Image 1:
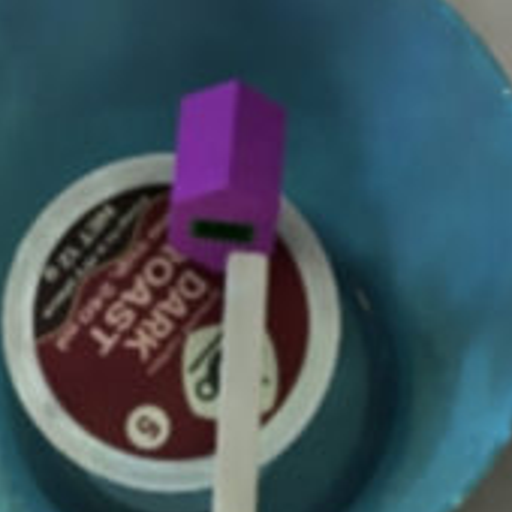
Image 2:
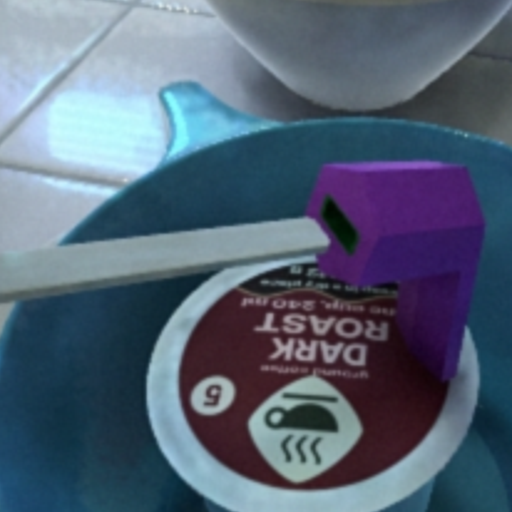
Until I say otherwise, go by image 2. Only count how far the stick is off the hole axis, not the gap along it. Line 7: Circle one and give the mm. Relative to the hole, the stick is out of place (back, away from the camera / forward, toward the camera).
Forward, toward the camera, 4 mm
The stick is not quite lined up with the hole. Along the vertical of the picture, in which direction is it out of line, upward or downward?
Downward
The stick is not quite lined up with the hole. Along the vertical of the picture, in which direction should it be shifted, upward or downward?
Upward
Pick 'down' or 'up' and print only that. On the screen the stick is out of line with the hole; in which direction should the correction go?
up
